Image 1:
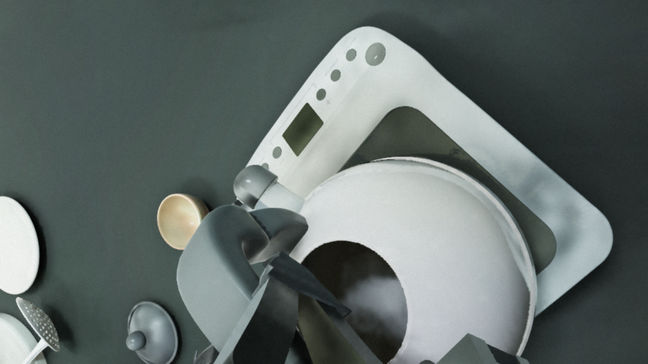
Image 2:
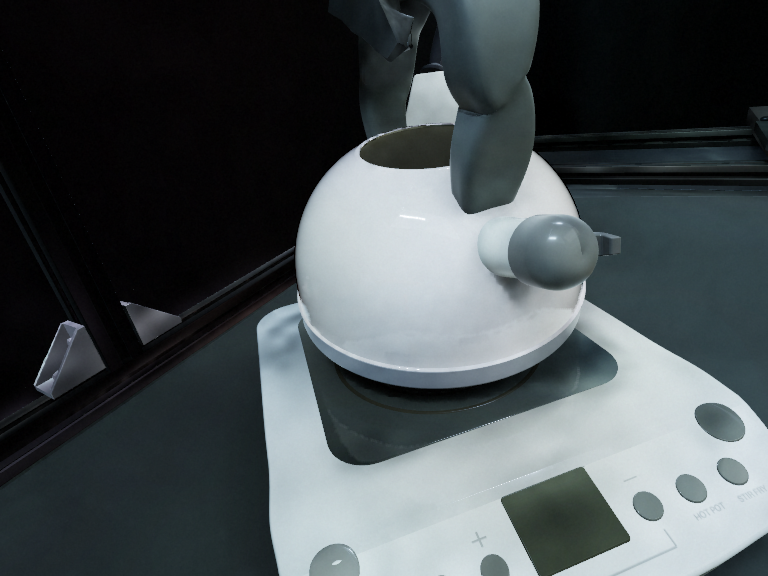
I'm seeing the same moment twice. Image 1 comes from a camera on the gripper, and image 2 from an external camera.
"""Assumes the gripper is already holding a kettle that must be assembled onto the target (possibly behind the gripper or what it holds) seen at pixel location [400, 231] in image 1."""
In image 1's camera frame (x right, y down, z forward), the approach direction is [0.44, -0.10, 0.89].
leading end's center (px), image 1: (406, 277)
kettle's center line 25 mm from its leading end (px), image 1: (387, 286)
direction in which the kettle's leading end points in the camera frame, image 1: [0.52, 0.00, 0.86]
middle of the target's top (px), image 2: (437, 345)
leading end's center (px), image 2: (435, 287)
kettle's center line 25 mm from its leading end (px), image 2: (433, 240)
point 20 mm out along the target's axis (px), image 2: (433, 306)
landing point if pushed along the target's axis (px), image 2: (438, 318)
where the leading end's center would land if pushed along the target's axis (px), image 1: (415, 268)
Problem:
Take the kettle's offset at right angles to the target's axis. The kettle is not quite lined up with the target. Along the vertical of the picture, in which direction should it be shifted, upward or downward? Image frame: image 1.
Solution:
Upward
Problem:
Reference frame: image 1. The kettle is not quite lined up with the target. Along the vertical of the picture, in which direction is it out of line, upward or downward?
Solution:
Downward
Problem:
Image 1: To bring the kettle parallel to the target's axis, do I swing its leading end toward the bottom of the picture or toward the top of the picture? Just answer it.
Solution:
up
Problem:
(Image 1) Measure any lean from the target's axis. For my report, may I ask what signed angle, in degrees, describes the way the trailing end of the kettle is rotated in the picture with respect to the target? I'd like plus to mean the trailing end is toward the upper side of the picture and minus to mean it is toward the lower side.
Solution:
+5.7°
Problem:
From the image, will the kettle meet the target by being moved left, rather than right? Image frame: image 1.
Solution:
Yes
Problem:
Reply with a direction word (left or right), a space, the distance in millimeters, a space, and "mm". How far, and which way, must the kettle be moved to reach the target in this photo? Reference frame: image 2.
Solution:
left 1.7 mm
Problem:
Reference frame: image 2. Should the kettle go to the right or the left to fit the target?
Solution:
It should go to the left.
